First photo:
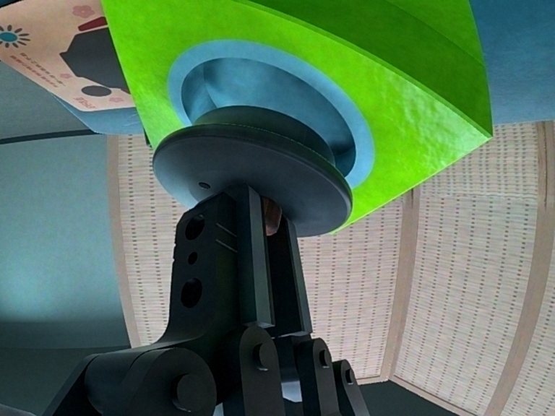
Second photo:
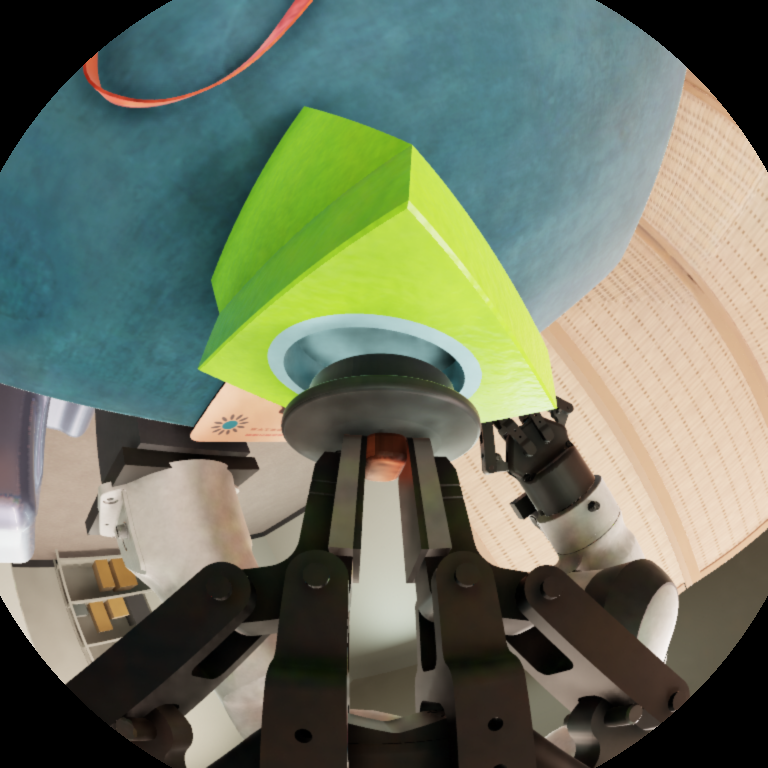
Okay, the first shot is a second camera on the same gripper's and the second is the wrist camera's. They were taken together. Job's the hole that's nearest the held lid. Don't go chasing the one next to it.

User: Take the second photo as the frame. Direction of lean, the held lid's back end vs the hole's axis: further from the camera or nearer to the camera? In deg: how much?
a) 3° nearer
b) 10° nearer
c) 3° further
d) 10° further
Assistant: b

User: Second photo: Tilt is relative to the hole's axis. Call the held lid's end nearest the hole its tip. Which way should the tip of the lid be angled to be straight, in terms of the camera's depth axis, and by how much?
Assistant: Toward the camera, 10°

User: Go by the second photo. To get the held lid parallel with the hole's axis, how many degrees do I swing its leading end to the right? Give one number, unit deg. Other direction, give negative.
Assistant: 4

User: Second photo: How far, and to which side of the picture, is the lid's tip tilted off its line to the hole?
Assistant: 4° to the left
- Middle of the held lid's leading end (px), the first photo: (260, 157)
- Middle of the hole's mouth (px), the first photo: (262, 134)
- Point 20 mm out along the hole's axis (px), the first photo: (235, 184)
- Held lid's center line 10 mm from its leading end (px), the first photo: (252, 183)
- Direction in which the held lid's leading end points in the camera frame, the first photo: [0.21, -0.89, 0.40]
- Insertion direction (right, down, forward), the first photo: [0.39, -0.86, 0.34]
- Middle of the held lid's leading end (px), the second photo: (381, 400)
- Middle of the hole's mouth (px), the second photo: (372, 380)
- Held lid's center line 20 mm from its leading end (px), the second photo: (380, 455)
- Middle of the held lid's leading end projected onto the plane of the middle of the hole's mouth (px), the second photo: (383, 381)
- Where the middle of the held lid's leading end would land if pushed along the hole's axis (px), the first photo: (268, 141)

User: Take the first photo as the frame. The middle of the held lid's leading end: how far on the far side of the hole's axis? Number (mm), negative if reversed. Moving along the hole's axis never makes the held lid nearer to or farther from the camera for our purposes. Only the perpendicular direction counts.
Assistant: 2.0

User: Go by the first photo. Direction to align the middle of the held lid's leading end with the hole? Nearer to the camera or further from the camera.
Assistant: Nearer
